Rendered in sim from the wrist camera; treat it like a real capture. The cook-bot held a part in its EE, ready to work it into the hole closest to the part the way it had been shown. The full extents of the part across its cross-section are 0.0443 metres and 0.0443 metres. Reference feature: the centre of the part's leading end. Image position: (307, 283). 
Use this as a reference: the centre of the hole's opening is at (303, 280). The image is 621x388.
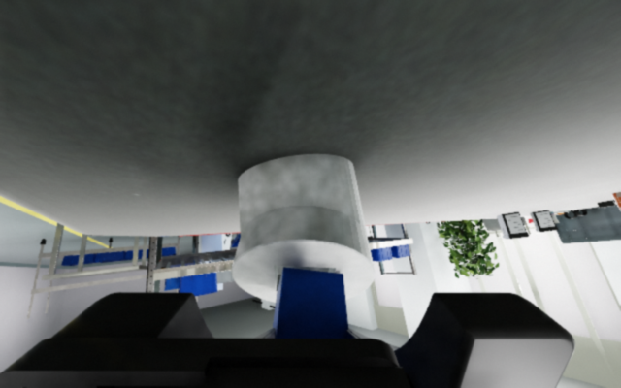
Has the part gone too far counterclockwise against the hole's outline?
No
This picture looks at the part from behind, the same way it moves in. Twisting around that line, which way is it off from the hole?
Clockwise.
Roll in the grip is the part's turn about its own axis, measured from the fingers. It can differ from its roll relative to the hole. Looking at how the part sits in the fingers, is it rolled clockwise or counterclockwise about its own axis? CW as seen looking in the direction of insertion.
clockwise
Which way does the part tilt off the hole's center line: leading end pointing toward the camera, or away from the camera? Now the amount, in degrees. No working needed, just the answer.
toward, 0.6 degrees
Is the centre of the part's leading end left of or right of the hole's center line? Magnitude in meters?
right, 0.0035 m
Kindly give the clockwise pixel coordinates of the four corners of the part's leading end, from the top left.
(283, 266), (343, 273), (327, 296), (276, 291)
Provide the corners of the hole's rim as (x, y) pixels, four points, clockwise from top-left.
(273, 265), (336, 268), (327, 292), (276, 291)
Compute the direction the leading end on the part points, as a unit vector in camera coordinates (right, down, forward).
[0.01, -0.70, 0.72]
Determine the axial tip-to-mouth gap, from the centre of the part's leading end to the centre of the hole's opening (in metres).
0.0018 m
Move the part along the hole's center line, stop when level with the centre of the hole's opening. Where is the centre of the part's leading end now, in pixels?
(307, 280)
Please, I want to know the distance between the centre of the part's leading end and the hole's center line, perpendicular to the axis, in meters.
0.0036 m
